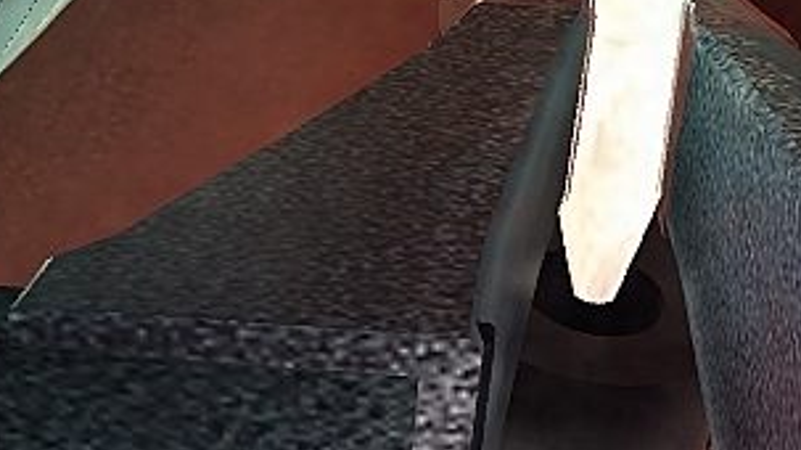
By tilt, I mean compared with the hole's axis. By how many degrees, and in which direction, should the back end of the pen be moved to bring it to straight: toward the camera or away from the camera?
7°, toward the camera
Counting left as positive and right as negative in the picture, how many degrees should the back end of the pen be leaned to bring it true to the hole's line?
-6°
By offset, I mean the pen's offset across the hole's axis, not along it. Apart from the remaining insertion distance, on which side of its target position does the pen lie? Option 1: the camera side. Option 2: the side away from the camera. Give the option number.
1
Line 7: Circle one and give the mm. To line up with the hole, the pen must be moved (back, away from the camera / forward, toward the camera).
Back, away from the camera, 5.1 mm
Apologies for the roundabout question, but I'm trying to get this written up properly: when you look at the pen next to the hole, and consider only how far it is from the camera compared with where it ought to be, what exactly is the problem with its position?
It's too close to the camera
